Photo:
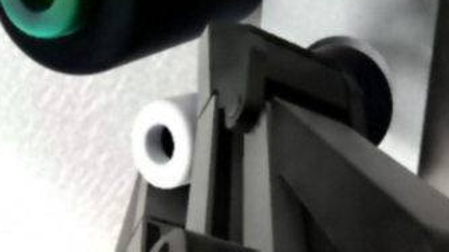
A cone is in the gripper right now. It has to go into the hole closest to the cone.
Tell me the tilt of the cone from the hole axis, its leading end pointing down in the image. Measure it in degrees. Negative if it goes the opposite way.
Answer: 10

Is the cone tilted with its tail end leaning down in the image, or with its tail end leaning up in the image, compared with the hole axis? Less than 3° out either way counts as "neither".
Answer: Up

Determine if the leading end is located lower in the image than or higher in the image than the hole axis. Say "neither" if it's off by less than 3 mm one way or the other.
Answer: neither

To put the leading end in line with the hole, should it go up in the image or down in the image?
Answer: Down

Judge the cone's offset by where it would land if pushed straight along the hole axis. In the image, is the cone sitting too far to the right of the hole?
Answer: Yes

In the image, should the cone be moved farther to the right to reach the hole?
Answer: No

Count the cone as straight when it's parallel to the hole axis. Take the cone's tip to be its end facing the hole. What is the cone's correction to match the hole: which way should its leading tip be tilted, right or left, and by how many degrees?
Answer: Left, 16 degrees
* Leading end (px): (341, 101)
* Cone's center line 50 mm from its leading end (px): (264, 119)
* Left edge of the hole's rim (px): (292, 82)
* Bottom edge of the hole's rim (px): (340, 135)
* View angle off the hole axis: 21°
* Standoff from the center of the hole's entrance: 24.2 mm
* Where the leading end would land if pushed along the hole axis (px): (352, 83)
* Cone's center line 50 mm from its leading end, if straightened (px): (306, 158)
